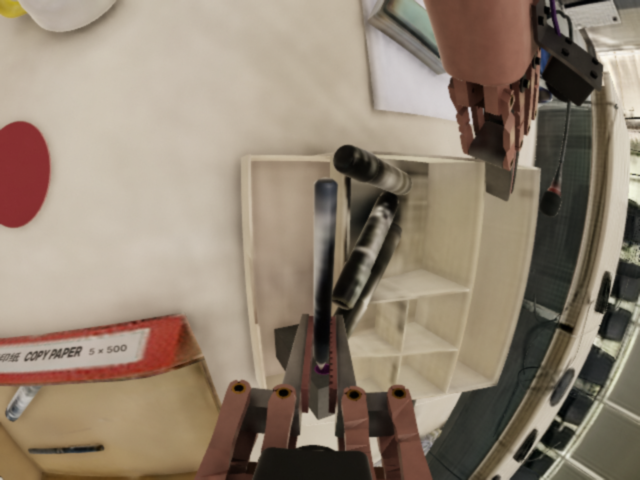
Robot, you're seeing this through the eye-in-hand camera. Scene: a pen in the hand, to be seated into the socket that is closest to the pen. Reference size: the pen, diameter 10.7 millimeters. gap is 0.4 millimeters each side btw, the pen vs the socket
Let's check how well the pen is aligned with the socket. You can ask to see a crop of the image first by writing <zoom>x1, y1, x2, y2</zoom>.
<zoom>280, 300, 380, 400</zoom>
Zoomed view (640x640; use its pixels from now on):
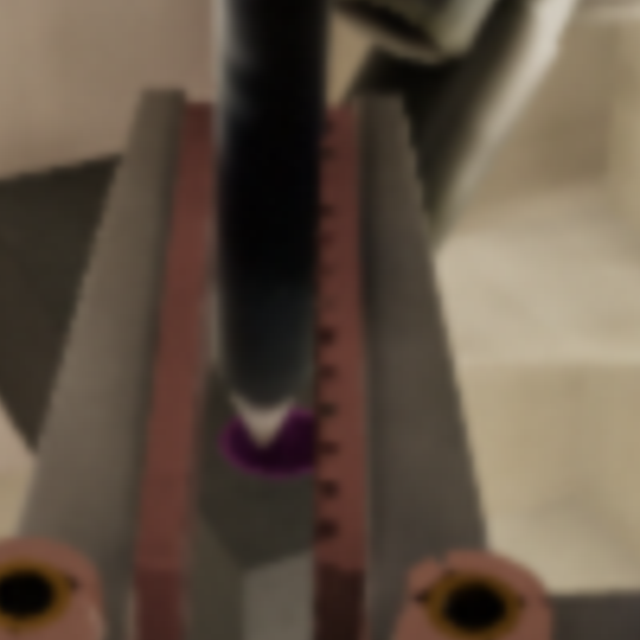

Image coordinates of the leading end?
(262, 442)

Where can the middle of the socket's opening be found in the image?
(278, 441)

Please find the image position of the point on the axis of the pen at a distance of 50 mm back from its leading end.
(269, 181)

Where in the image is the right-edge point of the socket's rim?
(330, 442)

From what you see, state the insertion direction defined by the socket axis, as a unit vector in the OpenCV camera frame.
[-0.01, 0.98, 0.21]

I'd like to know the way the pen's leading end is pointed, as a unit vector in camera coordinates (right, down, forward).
[-0.01, 0.82, 0.57]

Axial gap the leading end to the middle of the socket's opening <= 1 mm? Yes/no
Yes

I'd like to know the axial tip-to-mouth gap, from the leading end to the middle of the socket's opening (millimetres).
0.3 mm

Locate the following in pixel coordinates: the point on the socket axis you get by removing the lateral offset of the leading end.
(278, 439)

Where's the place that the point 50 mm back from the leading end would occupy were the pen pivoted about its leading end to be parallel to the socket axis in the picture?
(269, 56)

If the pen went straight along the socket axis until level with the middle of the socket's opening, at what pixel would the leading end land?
(262, 444)

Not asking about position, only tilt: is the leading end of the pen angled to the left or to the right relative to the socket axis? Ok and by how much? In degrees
0°

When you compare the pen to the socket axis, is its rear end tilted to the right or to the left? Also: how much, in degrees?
0°

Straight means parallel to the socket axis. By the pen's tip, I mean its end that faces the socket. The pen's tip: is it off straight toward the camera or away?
Away, by 22°.

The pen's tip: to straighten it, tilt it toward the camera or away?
Toward, by 22°.

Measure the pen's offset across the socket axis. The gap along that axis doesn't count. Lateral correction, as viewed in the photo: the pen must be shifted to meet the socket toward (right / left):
Right

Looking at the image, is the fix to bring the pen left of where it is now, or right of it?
The fix is to bring it right.

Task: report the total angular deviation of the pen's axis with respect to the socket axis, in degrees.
22°
